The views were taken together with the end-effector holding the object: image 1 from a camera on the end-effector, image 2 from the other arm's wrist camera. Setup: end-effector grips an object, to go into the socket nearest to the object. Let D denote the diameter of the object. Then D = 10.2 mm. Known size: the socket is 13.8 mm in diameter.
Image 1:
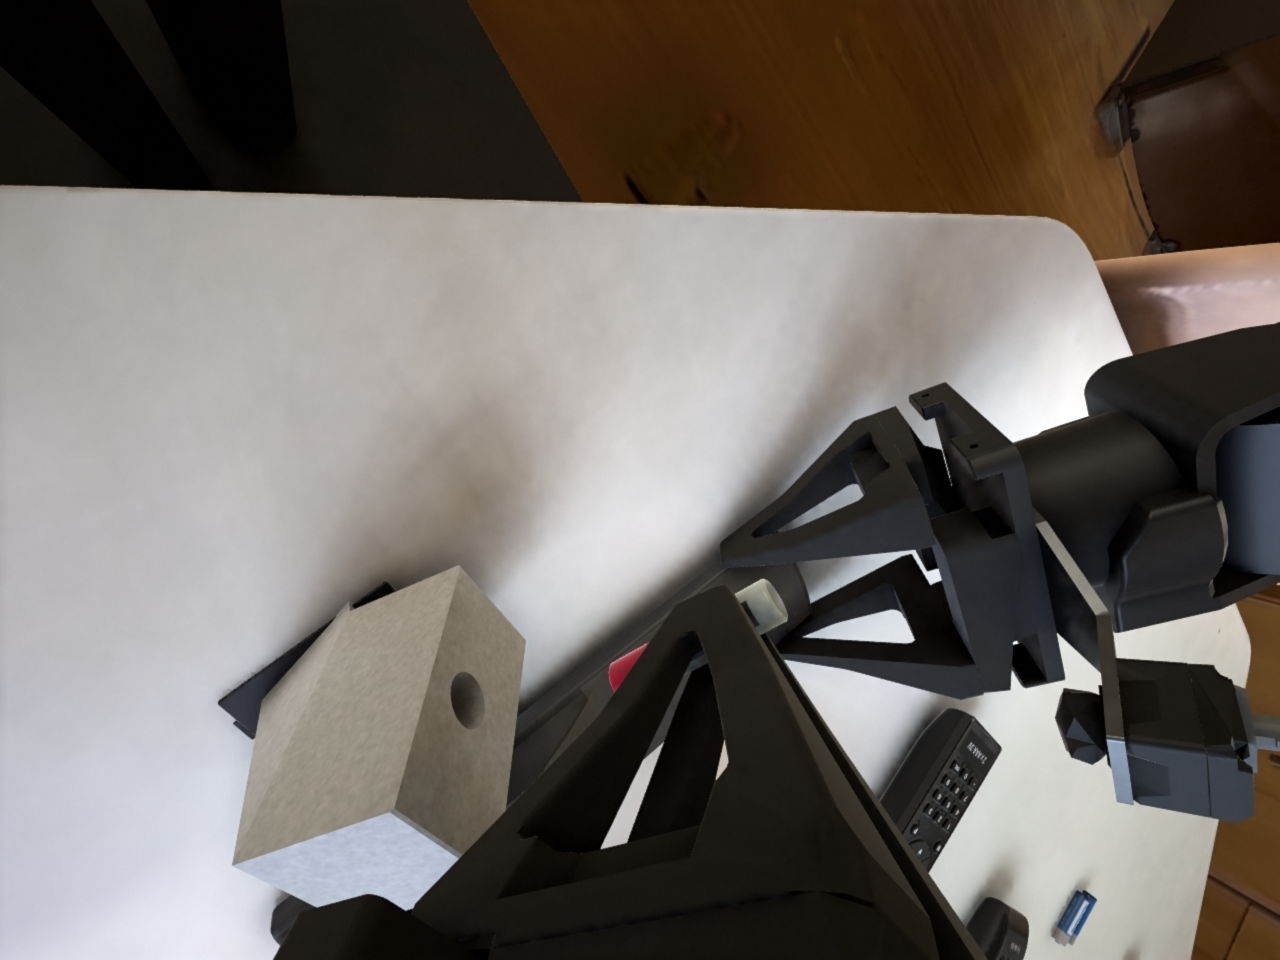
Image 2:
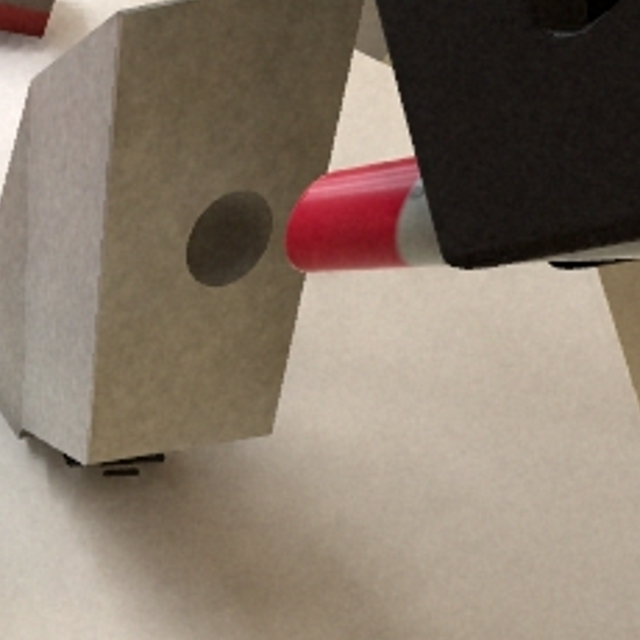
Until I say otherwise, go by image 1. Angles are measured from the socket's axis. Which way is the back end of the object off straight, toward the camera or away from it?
Toward the camera, by 8°.
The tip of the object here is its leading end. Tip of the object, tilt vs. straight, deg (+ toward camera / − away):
-8°
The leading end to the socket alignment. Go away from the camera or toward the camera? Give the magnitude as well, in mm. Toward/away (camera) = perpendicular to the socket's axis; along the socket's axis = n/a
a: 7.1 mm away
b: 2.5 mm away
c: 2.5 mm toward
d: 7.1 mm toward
d
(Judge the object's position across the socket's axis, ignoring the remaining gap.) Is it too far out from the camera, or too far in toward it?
Too far out from the camera, 7.1 mm.
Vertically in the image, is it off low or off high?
Low
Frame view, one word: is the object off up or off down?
down
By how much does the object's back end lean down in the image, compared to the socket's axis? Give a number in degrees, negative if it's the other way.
-8
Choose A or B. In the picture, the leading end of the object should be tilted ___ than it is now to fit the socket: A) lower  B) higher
B
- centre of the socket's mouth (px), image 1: [468, 700]
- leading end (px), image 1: [616, 685]
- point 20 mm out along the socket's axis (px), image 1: [539, 673]
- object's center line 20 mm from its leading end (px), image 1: [685, 648]
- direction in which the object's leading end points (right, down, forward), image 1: [-0.80, 0.53, 0.28]
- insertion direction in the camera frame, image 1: [-0.90, 0.39, 0.18]
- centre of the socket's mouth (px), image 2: [228, 240]
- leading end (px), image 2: [312, 224]
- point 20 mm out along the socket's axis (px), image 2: [314, 232]
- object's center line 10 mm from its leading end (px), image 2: [396, 214]
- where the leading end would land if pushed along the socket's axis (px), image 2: [163, 240]
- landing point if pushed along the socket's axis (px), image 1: [492, 730]
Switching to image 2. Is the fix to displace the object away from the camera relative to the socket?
Yes
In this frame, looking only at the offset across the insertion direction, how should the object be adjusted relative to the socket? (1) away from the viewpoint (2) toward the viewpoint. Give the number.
1
